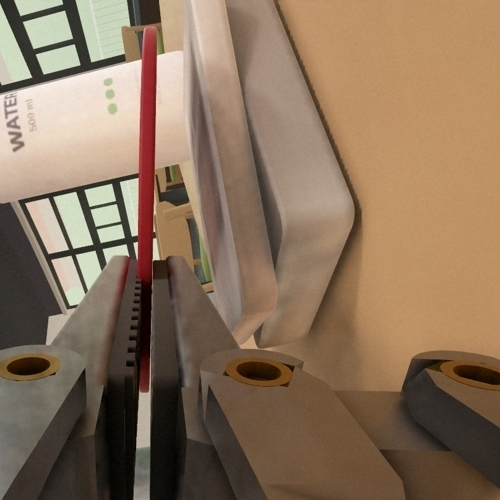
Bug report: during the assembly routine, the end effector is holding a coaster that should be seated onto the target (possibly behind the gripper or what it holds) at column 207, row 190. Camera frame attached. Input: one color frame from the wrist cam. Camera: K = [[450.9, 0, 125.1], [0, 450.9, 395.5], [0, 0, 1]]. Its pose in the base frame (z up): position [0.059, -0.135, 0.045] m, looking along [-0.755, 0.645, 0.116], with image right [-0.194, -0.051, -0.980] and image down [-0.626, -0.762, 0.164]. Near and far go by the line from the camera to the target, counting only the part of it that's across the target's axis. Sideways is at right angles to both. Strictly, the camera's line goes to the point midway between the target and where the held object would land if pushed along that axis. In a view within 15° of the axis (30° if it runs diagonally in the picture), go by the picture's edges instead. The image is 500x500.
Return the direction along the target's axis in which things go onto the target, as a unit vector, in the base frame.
[0.00, 0.00, -1.00]
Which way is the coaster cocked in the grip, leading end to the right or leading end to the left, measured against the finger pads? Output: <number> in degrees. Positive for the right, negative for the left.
90
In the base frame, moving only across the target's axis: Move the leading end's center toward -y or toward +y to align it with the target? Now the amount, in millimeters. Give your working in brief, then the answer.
Move toward the bottom of the picture ≈ -8.4 mm, along [-0.88, -0.48, 0.00]
Move away from the viewer ≈ 18.1 mm, along [-0.48, 0.88, 0.00]
y: -8.4 × -0.48 + 18.1 × 0.88 = 20.0 mm
Answer: 20.0 mm +y
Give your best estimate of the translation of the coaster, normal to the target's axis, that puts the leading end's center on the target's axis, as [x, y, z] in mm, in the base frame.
[-1.4, 19.9, 0.0]
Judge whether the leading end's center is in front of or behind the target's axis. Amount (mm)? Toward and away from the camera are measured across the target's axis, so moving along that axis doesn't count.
Can't tell exactly from this view: probably between 22.0 mm in front and 11.0 mm in front. I'd look again from closer, or from another side.
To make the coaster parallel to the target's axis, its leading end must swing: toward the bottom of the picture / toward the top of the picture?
up
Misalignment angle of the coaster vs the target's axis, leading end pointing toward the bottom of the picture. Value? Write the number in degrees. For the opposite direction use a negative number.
11
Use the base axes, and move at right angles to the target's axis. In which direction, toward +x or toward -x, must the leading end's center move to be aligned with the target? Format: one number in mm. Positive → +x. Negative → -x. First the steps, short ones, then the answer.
Move toward the bottom of the picture ≈ -8.4 mm, along [-0.88, -0.48, 0.00]
Move away from the viewer ≈ 18.1 mm, along [-0.48, 0.88, 0.00]
x: -8.4 × -0.88 + 18.1 × -0.48 = -1.3 mm
Answer: -1.3
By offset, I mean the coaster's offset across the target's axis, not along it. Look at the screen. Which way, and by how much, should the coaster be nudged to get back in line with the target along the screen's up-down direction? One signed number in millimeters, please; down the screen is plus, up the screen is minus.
-8.4 mm
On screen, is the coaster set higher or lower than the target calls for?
lower
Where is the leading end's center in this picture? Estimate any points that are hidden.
(152, 233)
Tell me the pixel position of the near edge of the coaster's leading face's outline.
(153, 240)
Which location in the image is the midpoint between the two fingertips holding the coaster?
(147, 303)
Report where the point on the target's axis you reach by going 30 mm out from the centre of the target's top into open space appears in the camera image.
(114, 211)
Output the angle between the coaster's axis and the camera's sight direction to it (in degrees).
90
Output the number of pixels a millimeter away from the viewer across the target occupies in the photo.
0.4
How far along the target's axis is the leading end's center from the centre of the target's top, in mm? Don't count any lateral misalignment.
19.1 mm
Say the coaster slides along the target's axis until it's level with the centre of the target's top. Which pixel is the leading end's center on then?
(218, 219)
